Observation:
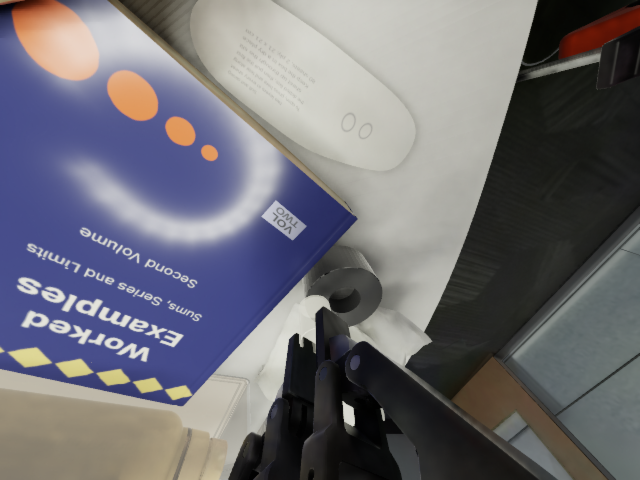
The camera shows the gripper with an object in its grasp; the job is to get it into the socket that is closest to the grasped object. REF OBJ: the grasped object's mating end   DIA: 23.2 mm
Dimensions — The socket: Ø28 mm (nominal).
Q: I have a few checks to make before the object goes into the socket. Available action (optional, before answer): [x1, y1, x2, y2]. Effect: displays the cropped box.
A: [190, 170, 390, 370]
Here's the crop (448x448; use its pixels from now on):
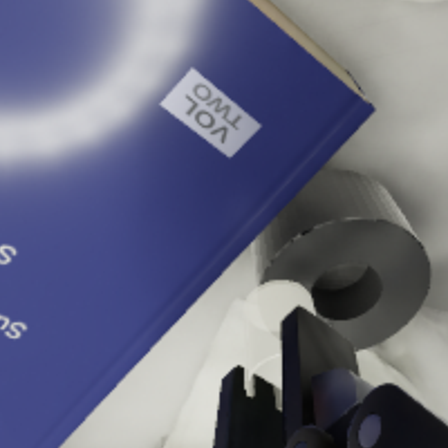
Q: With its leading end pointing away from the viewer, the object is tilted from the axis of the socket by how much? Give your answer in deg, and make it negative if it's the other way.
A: 0
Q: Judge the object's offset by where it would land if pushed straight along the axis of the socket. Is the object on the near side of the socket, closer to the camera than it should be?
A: Yes
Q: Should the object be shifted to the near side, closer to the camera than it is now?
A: No
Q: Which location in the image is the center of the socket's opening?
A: [346, 292]
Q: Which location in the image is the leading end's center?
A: [277, 305]
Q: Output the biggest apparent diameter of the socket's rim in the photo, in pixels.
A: 74 px
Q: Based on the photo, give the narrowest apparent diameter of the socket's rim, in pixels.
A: 55 px
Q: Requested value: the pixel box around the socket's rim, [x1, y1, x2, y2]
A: [310, 262, 382, 320]
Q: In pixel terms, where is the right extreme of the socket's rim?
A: [382, 282]
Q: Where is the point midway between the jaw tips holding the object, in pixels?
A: [289, 360]
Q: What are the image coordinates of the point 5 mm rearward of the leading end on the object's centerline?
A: [279, 317]
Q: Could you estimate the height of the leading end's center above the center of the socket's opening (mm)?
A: 16.5 mm
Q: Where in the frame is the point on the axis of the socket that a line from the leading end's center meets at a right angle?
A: [358, 325]
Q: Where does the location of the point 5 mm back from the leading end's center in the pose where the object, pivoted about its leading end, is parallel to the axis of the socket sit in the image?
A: [279, 316]
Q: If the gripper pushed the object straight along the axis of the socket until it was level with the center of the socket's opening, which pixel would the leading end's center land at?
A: [272, 272]
